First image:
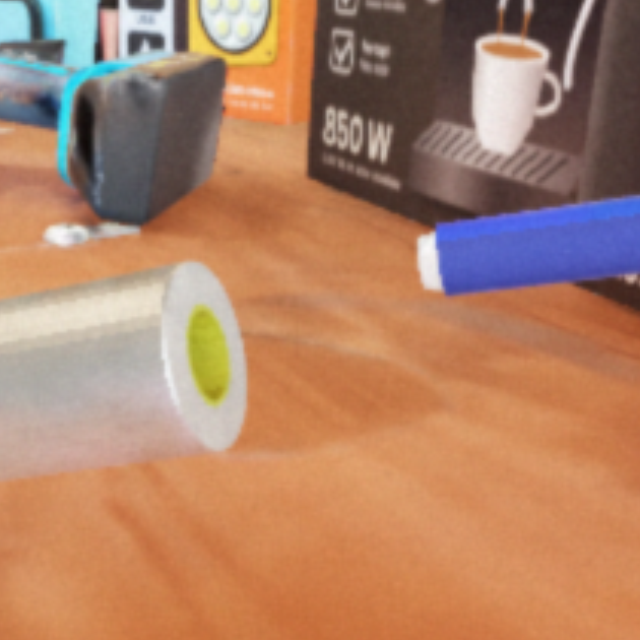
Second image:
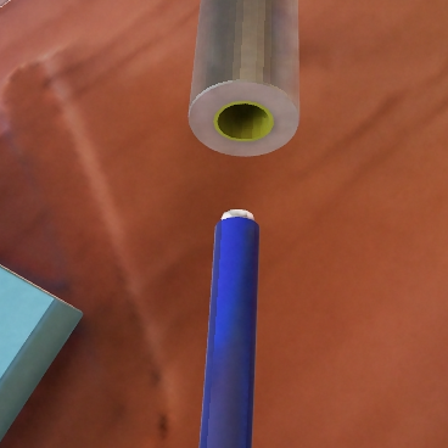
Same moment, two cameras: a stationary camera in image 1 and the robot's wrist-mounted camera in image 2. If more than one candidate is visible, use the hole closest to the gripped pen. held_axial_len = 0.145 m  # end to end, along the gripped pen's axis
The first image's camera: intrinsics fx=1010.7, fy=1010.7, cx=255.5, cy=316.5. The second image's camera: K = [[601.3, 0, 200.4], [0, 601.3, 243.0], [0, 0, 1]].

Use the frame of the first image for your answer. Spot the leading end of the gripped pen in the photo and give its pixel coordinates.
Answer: (422, 263)
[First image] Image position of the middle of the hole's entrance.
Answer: (209, 355)
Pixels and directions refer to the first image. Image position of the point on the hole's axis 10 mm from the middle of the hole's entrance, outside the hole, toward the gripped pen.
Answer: (273, 344)
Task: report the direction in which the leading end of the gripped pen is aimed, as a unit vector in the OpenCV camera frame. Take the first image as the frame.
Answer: [-0.93, 0.11, 0.34]
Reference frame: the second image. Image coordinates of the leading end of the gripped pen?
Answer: (238, 217)
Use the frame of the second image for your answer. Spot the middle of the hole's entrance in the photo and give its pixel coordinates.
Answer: (243, 122)
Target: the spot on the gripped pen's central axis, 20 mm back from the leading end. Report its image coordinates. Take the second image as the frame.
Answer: (232, 305)
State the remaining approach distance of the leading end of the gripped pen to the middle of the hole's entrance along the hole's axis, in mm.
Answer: 33 mm
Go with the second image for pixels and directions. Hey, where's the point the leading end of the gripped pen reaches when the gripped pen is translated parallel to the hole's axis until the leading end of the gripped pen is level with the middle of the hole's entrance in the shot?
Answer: (243, 100)
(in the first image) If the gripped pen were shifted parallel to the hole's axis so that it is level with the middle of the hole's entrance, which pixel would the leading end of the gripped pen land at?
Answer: (193, 306)
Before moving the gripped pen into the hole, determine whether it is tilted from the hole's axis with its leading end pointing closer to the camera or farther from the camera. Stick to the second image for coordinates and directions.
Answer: closer
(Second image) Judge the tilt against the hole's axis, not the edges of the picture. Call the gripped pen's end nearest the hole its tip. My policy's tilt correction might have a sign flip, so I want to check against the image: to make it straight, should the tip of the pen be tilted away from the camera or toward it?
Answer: The tip should be tilted away from the camera.
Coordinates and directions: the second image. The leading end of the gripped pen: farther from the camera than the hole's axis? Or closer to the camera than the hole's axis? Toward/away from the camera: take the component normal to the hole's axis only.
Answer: closer
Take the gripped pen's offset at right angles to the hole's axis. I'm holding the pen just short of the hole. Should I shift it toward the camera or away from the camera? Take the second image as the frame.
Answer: I should shift it away from the camera.
